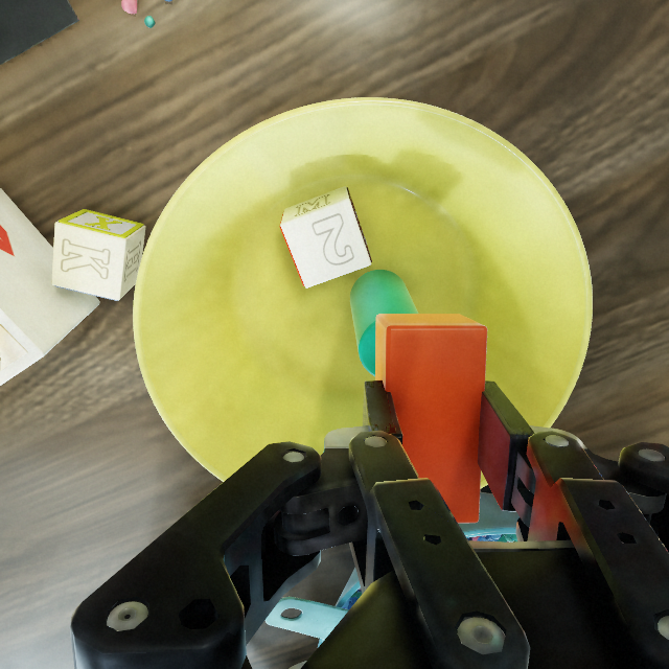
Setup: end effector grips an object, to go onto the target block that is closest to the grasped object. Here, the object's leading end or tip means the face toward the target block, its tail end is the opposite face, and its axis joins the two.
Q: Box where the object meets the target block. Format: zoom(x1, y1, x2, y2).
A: zoom(260, 280, 530, 550)
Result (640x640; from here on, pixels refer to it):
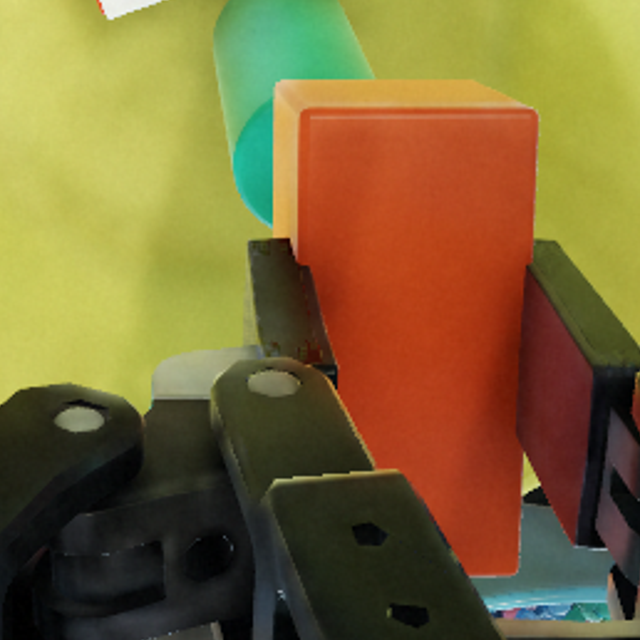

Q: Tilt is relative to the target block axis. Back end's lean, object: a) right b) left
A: a

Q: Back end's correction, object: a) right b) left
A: b

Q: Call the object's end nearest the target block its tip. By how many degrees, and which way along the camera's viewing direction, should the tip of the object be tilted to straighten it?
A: 14° toward the camera

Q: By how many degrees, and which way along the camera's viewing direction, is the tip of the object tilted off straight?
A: 14° away from the camera

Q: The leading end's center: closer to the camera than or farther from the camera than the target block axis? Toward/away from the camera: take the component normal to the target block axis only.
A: farther

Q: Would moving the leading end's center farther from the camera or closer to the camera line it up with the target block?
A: closer
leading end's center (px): (370, 284)
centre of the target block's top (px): (319, 164)
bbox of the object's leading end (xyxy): [268, 78, 477, 481]
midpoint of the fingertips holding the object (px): (392, 312)
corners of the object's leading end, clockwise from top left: (273, 79), (477, 78), (462, 479), (268, 481)
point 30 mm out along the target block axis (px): (346, 252)

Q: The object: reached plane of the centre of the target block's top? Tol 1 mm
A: no
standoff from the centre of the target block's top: 31.3 mm
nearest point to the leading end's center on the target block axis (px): (347, 257)
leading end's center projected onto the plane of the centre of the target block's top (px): (339, 189)
